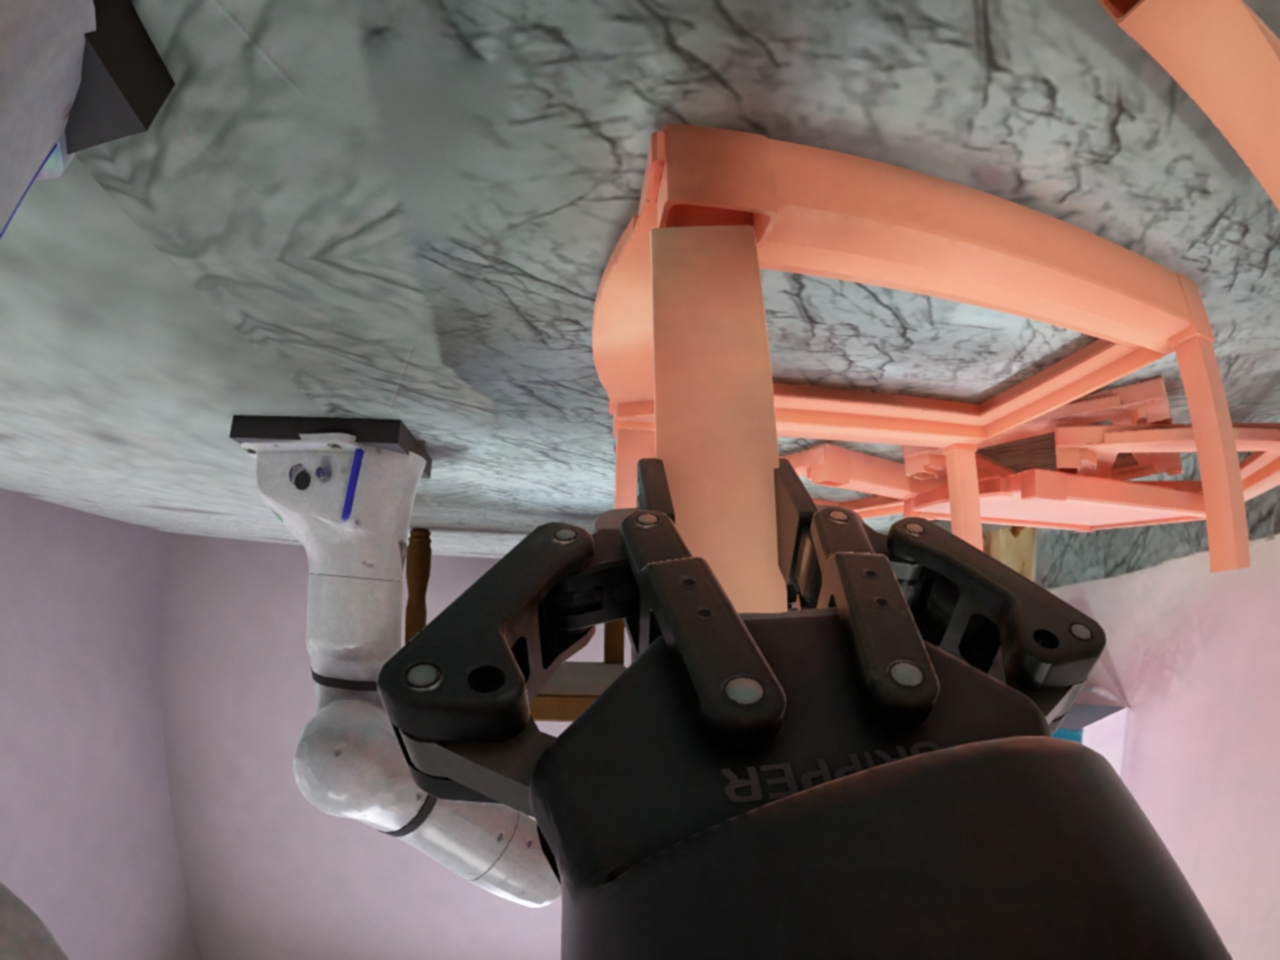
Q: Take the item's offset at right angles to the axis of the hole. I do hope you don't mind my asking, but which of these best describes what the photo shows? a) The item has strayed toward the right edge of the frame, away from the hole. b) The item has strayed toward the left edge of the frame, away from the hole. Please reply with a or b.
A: b
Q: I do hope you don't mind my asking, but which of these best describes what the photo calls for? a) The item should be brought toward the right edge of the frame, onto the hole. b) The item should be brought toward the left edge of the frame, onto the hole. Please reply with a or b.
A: a
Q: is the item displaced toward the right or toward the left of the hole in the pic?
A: toward the left
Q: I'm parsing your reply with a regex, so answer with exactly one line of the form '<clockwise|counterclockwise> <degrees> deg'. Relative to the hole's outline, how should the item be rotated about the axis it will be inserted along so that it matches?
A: clockwise 11 deg
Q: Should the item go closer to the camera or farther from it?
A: Closer
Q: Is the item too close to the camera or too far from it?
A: Too far
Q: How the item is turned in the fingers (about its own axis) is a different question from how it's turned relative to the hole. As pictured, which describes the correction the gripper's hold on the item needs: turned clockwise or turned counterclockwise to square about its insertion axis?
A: It needs to be turned clockwise.
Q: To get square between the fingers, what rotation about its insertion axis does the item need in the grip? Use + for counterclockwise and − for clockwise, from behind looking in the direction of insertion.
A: -8°
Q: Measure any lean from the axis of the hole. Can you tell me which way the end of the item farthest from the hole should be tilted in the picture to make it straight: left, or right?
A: Left
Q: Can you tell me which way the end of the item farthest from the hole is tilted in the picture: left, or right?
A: Right
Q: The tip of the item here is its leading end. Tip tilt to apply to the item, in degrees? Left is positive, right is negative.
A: -2°
